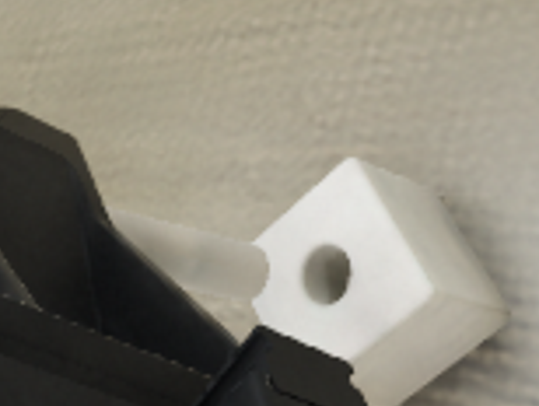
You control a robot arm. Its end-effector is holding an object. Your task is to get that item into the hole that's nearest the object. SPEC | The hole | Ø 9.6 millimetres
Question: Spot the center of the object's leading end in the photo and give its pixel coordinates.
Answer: (250, 273)
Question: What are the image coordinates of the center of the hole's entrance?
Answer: (324, 274)
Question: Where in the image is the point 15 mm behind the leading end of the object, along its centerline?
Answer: (178, 256)
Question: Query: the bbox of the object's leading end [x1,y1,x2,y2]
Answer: [230, 245, 270, 302]
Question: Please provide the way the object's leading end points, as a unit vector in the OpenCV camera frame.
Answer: [0.70, 0.32, 0.64]
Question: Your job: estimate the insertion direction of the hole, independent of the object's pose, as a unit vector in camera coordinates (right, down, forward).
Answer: [0.60, 0.33, 0.73]
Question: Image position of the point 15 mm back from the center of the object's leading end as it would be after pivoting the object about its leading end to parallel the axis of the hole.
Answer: (188, 257)
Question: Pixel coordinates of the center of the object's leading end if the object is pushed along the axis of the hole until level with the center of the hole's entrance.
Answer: (307, 287)
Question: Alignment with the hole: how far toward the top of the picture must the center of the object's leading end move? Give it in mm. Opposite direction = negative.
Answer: 2.9
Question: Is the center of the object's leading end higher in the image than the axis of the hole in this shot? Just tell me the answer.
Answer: No
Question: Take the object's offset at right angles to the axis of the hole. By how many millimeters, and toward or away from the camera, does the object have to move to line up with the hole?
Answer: 2.6 mm toward the camera.
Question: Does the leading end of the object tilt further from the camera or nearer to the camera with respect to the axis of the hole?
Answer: Nearer
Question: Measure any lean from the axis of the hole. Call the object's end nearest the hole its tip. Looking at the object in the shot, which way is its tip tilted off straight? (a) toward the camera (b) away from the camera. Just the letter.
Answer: a
